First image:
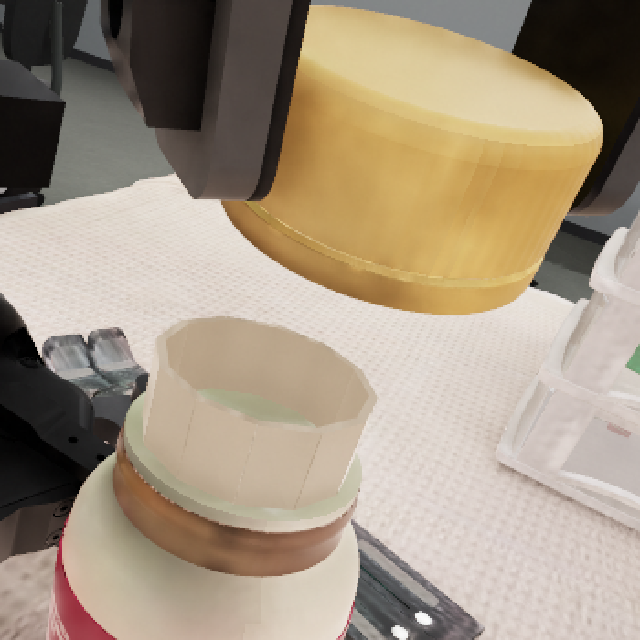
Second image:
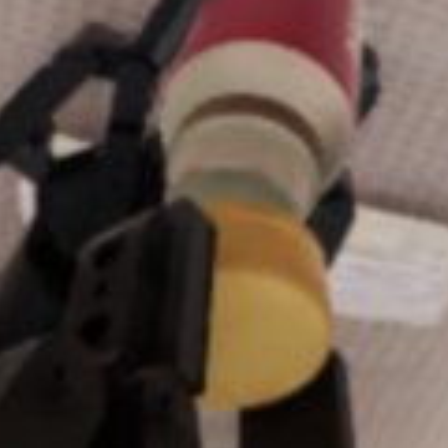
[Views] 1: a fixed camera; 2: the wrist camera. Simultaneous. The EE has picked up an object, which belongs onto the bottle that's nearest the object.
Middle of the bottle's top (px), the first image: (269, 367)
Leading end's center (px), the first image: (375, 221)
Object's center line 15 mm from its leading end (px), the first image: (421, 95)
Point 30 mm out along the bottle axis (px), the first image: (332, 159)
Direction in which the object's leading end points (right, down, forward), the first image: [-0.20, 0.69, 0.69]
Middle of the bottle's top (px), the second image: (233, 219)
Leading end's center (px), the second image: (227, 275)
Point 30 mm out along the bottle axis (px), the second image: (210, 318)
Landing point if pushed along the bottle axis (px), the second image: (245, 195)
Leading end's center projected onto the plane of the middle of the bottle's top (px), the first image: (315, 392)
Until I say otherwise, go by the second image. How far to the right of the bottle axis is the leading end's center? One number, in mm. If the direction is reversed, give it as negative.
1.5
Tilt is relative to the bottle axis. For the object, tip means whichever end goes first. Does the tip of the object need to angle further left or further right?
Further right
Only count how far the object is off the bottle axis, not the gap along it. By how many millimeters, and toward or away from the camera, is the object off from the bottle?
8.1 mm toward the camera.
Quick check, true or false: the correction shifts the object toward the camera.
False
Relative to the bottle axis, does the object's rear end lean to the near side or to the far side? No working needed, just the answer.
Near side
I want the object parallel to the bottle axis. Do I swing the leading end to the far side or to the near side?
Near side
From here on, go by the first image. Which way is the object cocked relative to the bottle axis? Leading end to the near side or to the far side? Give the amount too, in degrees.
Far side, 11 degrees
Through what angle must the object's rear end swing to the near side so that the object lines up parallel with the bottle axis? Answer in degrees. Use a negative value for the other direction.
-11
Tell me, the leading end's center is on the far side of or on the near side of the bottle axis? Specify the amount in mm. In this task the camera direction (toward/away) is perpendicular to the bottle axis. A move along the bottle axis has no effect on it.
Near side, 3.1 mm
